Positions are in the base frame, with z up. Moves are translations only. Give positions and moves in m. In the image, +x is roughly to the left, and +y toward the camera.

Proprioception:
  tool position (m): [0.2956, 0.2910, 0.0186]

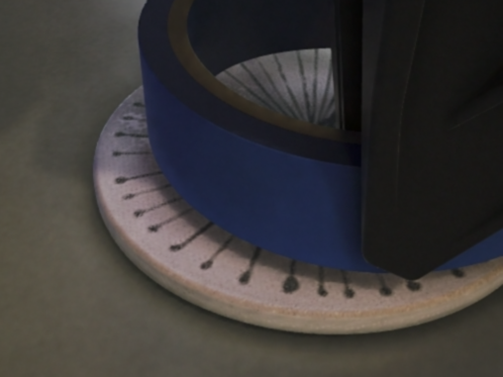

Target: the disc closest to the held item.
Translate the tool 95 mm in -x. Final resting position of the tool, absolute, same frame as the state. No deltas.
[0.2006, 0.2910, 0.0186]
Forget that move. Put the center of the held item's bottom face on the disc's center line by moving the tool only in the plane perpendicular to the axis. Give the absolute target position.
[0.3048, 0.2918, 0.0186]
